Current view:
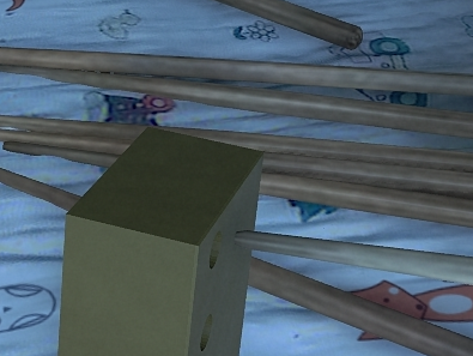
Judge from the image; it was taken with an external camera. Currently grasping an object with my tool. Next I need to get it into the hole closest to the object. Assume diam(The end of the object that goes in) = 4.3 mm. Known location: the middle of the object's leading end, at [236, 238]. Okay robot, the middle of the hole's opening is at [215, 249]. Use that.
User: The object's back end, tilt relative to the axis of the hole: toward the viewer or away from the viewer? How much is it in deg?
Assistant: 5° toward

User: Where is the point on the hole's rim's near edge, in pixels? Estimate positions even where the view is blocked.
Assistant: [211, 248]

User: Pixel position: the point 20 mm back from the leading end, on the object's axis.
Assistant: [337, 252]

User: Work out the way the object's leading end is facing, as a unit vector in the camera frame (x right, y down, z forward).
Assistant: [-0.92, -0.10, 0.39]

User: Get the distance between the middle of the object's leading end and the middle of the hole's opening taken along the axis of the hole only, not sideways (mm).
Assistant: 3.3

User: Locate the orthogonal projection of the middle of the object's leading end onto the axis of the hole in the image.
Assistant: [231, 253]

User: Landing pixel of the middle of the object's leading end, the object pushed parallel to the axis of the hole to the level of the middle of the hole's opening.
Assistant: [220, 234]
